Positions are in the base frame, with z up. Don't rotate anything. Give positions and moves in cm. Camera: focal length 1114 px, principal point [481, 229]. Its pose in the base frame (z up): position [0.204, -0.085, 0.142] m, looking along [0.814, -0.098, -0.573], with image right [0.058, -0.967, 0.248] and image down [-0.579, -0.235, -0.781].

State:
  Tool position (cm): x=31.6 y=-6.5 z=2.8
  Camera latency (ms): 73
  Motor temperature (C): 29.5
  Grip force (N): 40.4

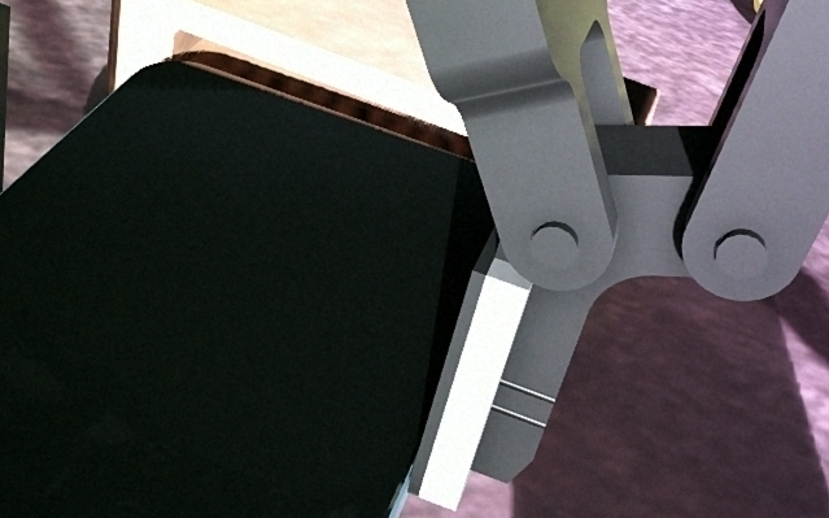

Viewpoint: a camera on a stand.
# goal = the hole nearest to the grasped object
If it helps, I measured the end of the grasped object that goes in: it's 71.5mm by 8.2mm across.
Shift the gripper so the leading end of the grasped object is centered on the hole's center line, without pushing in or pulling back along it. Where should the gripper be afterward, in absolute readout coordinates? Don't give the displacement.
x=31.6 y=-6.5 z=2.8
